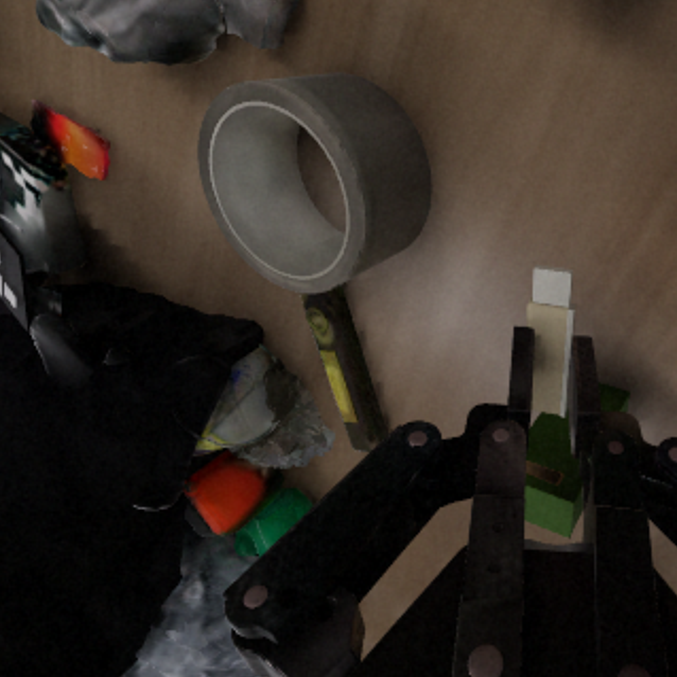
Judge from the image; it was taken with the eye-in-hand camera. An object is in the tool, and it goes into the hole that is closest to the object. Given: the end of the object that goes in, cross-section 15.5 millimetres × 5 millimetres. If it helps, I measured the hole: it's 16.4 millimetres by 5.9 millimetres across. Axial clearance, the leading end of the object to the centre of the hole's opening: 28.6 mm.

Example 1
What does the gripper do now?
Roll the object 10 deg clockwise, as seen from its back end. Move the object 1.3 mm toward the camera. Then guide it straight in.
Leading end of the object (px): (545, 409)
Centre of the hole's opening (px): (539, 471)
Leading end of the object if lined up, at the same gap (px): (544, 411)
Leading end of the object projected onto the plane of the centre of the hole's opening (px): (540, 469)
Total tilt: 2 deg
